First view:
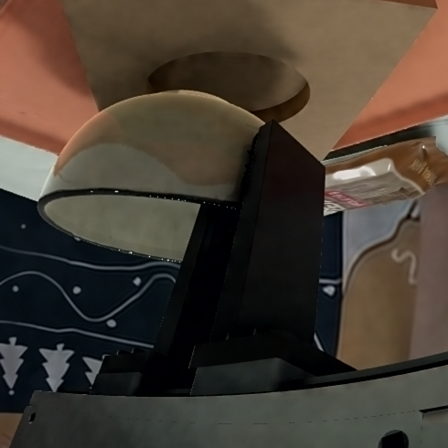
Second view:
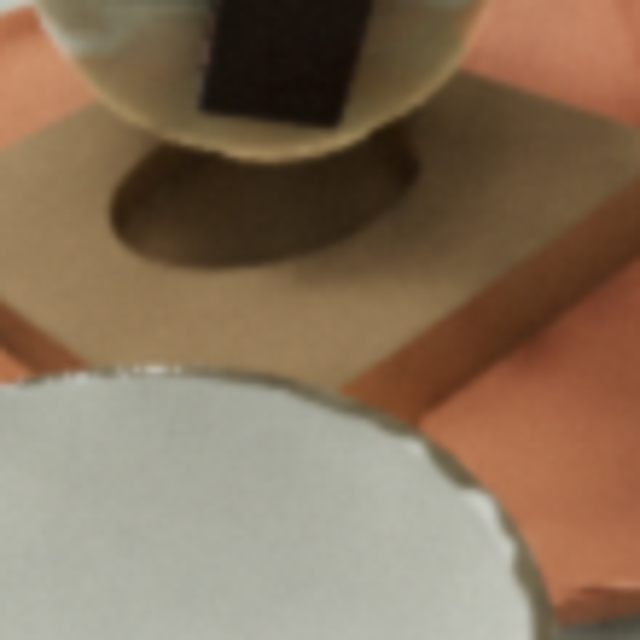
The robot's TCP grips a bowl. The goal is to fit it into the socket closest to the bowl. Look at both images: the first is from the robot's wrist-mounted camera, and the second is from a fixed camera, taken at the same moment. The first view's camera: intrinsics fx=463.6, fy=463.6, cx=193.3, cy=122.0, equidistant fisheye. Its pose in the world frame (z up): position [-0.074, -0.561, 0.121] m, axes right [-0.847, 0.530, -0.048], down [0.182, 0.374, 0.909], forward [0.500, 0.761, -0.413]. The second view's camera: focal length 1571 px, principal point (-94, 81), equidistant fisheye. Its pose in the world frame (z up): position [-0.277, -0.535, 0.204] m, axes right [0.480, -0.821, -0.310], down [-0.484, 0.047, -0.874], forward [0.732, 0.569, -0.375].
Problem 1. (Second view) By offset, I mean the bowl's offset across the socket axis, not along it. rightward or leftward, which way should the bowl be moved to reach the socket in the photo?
leftward
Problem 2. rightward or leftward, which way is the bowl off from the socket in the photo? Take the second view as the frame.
rightward
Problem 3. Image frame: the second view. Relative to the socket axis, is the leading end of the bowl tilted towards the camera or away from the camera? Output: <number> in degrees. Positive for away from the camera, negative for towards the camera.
0
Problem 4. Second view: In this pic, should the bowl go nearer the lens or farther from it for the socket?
Nearer
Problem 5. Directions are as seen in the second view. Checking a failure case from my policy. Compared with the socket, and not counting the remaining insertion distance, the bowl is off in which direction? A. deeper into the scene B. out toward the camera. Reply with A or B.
A
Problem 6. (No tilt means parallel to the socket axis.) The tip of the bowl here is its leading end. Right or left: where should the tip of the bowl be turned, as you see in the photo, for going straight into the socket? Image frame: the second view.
right
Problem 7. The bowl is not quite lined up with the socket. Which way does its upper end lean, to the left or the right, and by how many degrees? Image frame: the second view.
To the right, 4°
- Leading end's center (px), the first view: (190, 115)
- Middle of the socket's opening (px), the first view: (226, 97)
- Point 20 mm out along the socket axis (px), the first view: (226, 137)
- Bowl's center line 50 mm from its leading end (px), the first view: (177, 221)
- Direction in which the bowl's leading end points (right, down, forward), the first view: [0.11, -0.89, 0.45]
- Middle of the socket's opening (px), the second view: (264, 177)
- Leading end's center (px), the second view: (293, 114)
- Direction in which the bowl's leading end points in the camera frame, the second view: [0.24, 0.89, 0.39]
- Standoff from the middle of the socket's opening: 7 mm
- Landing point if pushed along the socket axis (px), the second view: (299, 140)
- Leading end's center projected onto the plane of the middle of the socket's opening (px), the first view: (191, 101)
